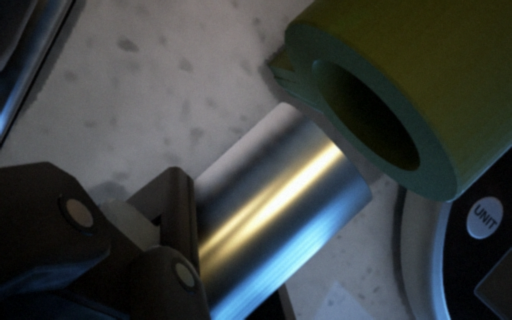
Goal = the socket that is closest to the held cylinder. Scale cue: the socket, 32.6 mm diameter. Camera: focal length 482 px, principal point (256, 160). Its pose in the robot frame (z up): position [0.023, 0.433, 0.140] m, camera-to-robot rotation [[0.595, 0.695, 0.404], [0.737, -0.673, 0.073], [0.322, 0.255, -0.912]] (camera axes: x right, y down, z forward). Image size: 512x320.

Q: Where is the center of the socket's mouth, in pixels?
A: (362, 116)
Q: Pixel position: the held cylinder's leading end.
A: (324, 151)
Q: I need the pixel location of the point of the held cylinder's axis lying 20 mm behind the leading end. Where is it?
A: (261, 209)
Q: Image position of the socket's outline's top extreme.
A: (312, 64)
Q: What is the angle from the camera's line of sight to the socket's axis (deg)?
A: 73.3
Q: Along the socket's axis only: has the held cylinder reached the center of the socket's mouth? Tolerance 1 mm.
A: no
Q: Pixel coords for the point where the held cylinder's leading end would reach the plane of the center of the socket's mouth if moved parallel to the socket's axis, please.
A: (356, 122)
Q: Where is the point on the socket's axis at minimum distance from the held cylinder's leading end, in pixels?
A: (329, 148)
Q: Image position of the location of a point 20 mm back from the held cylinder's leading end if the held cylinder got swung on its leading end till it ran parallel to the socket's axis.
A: (262, 209)
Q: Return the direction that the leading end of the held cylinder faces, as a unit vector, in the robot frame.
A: [0.00, 1.00, 0.01]
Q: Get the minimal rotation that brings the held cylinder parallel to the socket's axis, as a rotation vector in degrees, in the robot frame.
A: [0, 0, 0]
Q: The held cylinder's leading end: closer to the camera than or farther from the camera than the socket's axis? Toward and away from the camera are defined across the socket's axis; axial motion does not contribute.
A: farther
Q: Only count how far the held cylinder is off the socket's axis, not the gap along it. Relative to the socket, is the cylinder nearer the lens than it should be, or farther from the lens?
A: Farther
